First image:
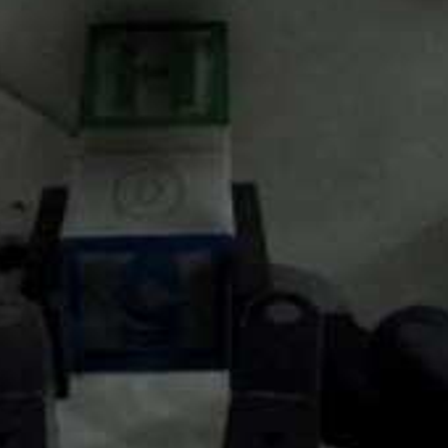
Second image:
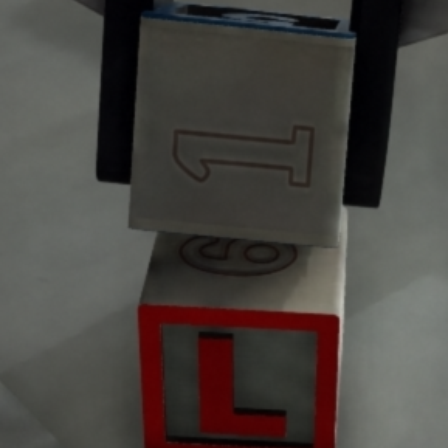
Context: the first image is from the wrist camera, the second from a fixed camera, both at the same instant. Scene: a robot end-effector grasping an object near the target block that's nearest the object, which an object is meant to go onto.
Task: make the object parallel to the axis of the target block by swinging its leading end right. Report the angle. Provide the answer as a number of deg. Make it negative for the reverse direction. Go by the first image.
1
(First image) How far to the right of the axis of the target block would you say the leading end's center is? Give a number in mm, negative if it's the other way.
0
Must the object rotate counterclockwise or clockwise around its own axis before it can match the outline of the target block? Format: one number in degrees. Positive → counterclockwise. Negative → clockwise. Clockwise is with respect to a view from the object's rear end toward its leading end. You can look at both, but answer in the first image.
1
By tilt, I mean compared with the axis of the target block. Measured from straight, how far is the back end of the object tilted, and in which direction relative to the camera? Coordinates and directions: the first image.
22°, toward the camera
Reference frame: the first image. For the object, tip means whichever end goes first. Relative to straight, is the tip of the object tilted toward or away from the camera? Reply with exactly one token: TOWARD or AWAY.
AWAY
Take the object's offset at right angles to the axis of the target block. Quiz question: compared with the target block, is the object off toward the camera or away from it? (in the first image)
Away from it
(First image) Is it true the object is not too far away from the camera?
No
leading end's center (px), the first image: (153, 220)
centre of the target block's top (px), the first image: (157, 178)
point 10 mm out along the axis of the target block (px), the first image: (155, 218)
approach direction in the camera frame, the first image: [0.08, -0.81, 0.59]
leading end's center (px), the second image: (242, 218)
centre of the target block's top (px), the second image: (248, 251)
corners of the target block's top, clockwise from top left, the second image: (164, 194), (348, 204), (340, 315), (136, 304)
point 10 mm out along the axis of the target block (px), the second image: (248, 195)
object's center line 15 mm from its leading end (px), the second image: (250, 118)
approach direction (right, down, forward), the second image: [-0.07, 0.83, 0.56]
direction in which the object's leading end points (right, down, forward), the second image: [-0.10, 0.97, 0.21]
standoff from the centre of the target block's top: 8 mm
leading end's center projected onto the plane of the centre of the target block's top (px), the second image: (242, 264)
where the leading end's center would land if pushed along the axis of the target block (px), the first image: (154, 188)
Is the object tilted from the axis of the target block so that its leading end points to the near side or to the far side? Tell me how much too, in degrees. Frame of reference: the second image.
22° to the near side
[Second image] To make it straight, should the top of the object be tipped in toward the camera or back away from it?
It should be tipped 22 degrees in toward the camera.
